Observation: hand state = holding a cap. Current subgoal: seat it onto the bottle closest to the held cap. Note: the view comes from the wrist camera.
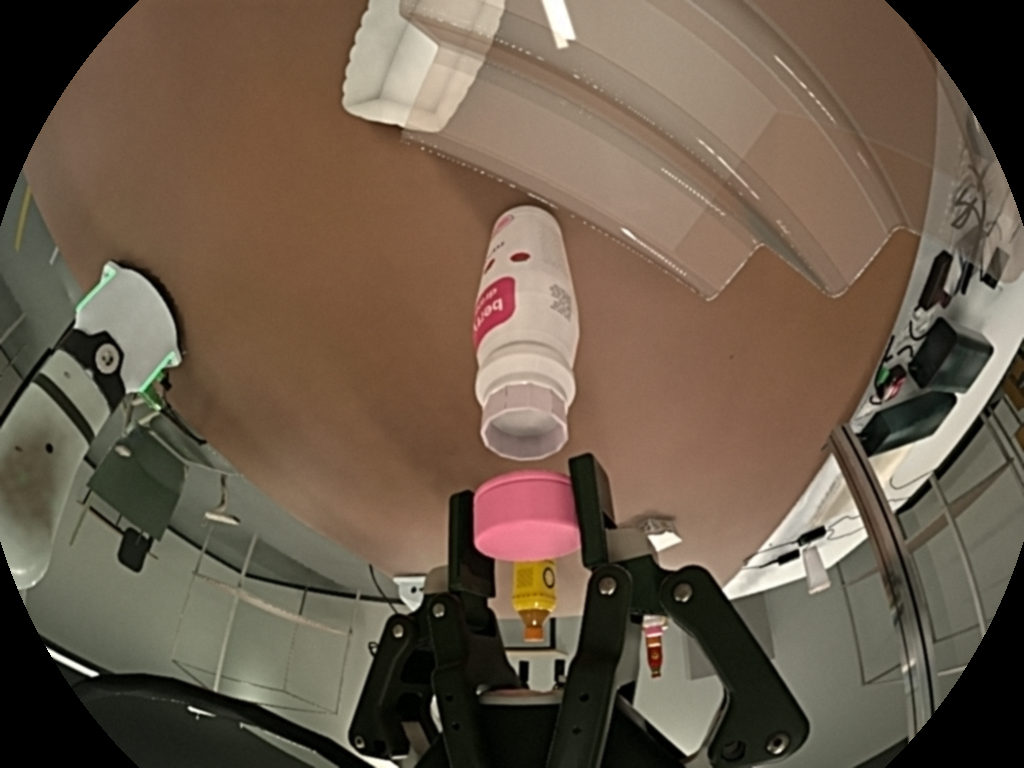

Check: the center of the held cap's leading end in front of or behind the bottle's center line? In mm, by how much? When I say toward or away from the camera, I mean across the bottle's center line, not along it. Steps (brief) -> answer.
Leading end at (528, 496), bottle at (524, 435)
Gap along the axis ≈ 22.9 mm
Pushed straight on, it lands at (529, 446)
Its miss has a component of 10.4 px away from the viewer
Scale that way ≈ 1.52 px/mm
Offset = 10.4 / 1.52 = 6.8 mm
=> 6.8 mm behind
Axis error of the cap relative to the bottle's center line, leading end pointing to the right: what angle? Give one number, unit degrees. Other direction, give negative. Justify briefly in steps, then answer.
Leading end at (528, 496)
10 mm back along its center line: (530, 521)
If it were straight, that would be at (528, 521)
The difference has a component of 2.0 px to the right
At about 2.87 px/mm, that's 2.0 / 2.87 = 0.7 mm
Its rear end leans asin(0.7 / 10) = 4° that way, so its leading end points to the left
=> -4
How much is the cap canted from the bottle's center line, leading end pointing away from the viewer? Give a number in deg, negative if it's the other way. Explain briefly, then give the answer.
If it were straight, the cap would be seen about 62° from end-on
It's seen about 63° from end-on
Its rear end leans 63 - 62 = 1° away from the viewer, so its leading end points toward the viewer
=> -1
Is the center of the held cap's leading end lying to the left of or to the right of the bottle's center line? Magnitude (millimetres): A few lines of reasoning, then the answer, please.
Leading end at (528, 496), bottle at (524, 435)
Gap along the axis ≈ 22.9 mm
Pushed straight on, it lands at (529, 446)
Its miss has a component of 4.8 px to the right
Scale that way ≈ 2.54 px/mm
Offset = 4.8 / 2.54 = 1.9 mm
=> 1.9 mm right
